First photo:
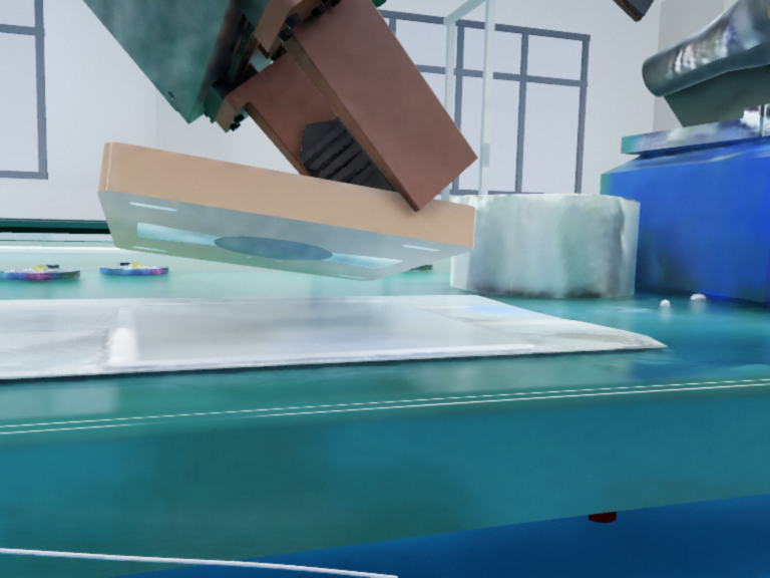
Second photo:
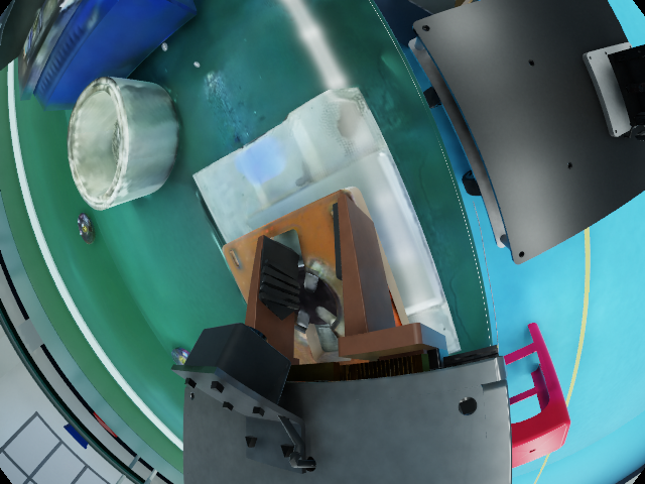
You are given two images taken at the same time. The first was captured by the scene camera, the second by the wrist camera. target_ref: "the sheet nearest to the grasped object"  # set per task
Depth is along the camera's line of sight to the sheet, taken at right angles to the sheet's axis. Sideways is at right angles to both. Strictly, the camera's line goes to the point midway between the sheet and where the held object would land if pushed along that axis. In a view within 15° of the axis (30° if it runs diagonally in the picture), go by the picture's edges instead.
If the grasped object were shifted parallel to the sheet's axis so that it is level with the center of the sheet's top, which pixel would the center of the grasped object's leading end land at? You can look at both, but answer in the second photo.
(324, 277)
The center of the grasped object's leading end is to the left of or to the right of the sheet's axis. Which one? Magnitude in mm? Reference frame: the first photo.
Left, 4.8 mm
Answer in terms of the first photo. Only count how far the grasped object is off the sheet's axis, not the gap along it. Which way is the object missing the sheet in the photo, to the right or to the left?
It's missing it to the left.
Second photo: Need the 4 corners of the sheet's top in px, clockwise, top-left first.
(187, 178), (353, 76), (461, 350), (312, 386)
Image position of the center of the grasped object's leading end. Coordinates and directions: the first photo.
(272, 248)
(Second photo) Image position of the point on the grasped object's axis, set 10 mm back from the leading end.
(310, 301)
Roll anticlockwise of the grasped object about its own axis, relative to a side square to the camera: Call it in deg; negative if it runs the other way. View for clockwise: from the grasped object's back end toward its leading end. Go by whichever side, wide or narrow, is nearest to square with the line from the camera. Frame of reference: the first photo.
+9
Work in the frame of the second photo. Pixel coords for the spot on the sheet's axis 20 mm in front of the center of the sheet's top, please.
(323, 284)
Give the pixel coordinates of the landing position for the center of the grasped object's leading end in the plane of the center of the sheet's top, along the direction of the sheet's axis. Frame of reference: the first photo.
(271, 316)
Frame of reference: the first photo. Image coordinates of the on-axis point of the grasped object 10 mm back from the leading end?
(275, 220)
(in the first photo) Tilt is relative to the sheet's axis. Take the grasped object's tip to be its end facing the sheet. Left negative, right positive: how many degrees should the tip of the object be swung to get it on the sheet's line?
5°
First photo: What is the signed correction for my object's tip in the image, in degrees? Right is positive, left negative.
5°
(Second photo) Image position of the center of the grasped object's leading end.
(317, 294)
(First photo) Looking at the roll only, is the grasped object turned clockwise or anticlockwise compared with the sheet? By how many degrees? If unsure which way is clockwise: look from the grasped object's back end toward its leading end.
Clockwise, 1°
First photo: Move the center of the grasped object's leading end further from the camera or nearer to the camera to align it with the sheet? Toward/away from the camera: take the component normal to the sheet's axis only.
Nearer
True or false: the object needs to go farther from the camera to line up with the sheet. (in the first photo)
False
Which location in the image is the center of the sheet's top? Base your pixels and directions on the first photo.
(285, 318)
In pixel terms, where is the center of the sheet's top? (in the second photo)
(329, 270)
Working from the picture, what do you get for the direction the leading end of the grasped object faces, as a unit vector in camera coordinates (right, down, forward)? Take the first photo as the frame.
[-0.08, 0.99, -0.13]
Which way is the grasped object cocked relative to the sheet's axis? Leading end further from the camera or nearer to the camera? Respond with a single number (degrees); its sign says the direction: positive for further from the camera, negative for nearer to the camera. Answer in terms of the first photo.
-12
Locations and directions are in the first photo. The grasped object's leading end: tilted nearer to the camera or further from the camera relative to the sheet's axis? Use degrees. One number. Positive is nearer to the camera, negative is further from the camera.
+12
